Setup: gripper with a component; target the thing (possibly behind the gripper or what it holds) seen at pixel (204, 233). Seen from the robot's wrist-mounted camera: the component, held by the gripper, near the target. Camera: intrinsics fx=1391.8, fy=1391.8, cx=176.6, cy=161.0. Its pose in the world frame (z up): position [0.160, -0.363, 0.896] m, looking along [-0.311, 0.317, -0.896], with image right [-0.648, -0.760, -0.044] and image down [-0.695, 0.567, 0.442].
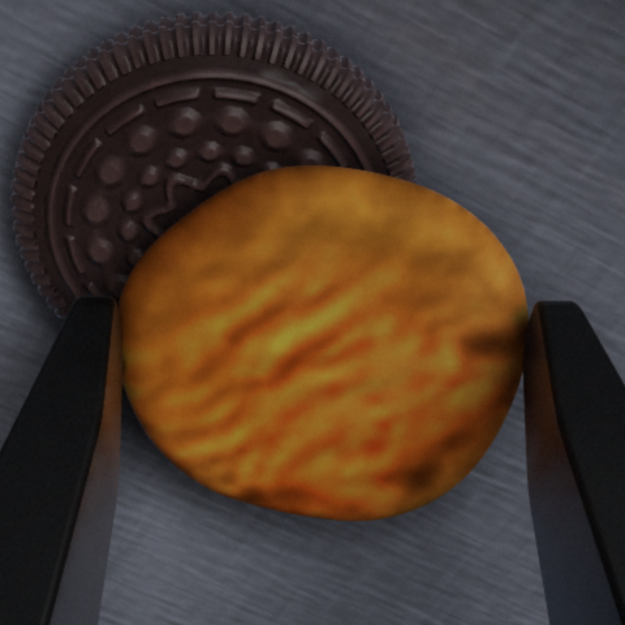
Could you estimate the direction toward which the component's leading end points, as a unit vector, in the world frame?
[-0.02, -0.01, -1.00]

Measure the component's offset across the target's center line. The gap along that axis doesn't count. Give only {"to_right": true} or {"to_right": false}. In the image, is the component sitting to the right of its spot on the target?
{"to_right": true}

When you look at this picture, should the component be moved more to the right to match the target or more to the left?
left

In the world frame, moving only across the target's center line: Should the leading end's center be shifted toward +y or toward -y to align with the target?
+y

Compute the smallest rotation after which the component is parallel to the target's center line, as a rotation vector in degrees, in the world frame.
[1, -1, 0]

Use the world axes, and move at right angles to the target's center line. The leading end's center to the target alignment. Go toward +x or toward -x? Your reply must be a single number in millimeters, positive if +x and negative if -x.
+18

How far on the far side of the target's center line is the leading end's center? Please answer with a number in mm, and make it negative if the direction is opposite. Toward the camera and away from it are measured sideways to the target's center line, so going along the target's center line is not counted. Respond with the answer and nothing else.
+13

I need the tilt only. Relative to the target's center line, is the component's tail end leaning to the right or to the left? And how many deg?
Left, 1°

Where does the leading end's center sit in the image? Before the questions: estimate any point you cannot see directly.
(321, 337)

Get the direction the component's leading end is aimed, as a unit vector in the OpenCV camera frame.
[0.06, -0.44, 0.90]

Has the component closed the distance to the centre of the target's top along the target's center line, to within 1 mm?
Yes

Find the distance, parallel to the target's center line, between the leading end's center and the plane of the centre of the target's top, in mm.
1 mm

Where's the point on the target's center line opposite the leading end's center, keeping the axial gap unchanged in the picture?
(204, 238)

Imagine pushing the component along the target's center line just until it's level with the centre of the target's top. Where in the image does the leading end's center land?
(320, 332)
